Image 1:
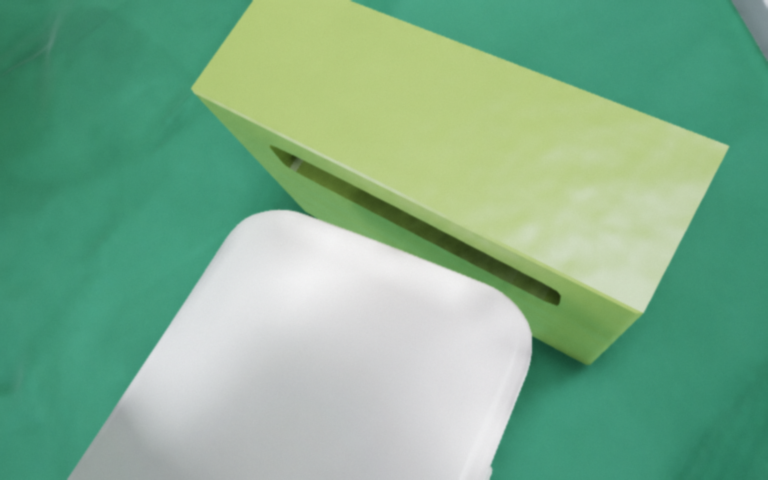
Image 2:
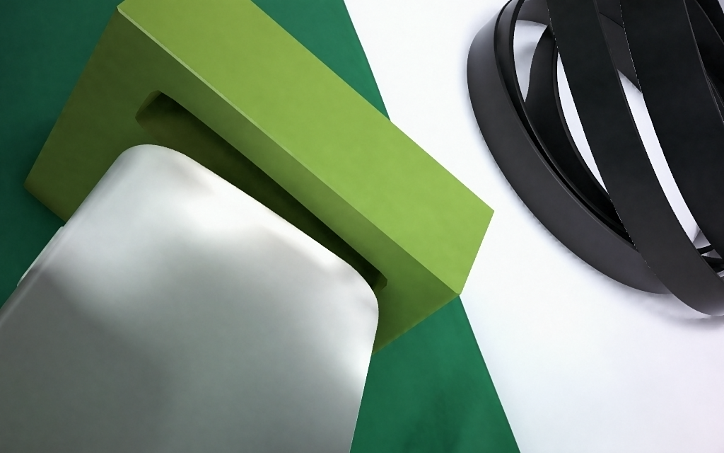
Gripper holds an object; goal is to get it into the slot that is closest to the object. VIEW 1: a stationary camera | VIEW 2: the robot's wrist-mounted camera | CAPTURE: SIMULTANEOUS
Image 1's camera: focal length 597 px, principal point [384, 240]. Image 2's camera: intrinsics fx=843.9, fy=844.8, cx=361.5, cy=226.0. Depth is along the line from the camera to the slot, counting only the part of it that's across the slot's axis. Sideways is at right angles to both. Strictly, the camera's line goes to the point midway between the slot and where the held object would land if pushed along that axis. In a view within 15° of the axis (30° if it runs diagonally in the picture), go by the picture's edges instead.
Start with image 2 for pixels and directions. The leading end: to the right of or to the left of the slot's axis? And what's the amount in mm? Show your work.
Leading end at [260, 220], slot at [263, 200]
Gap along the axis ≈ 8.8 mm
Pushed straight in, it lands at [274, 200]
Its miss has a component of 9.0 px to the right
Scale that way ≈ 3.85 px/mm
Offset = 9.0 / 3.85 = 2.3 mm
Final answer: 2.3 mm right

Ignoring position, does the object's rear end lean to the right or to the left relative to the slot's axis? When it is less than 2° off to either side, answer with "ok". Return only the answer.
Right

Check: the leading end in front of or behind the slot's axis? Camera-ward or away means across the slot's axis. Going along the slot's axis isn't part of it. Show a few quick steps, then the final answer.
Image 2: leading end at [260, 220], slot at [263, 200]
Image 1: leading end at [390, 253], slot at [404, 220]
Let g be the gap along the axis, d the offset away from image 2's camera, and s the offset to the right in image 2
s ≈ 2.3 mm
In image 2 it looks 4.7 mm out along the axis: 0.73 g + 0.69 d = 4.7
In image 1 it looks 8.0 mm out along the axis: 0.98 g + 0.19 d - 0.08 s = 8.0
Solving: g = 8.8 mm, d = -2.5 mm
Final answer: In front

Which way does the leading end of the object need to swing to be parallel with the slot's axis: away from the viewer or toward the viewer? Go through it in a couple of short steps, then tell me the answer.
Leading end at [260, 220]
50 mm back along its center line: [199, 359]
If it were straight, that would be at [156, 362]
The difference has a component of 22.7 px toward the viewer
At about 2.61 px/mm, that's 22.7 / 2.61 = 8.7 mm
Its rear end leans asin(8.7 / 50) = 10° that way, so its leading end points away from the viewer
Final answer: Toward

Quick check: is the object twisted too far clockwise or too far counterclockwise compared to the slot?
counterclockwise

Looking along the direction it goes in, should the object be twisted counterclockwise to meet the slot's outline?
No.
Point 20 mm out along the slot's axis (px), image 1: [360, 293]
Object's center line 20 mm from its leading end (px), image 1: [350, 329]
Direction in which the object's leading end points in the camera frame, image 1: [0.44, -0.82, 0.37]
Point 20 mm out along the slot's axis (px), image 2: [228, 247]
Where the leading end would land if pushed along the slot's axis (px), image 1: [410, 220]

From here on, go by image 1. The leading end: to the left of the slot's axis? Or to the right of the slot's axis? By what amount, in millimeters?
1.2 mm right
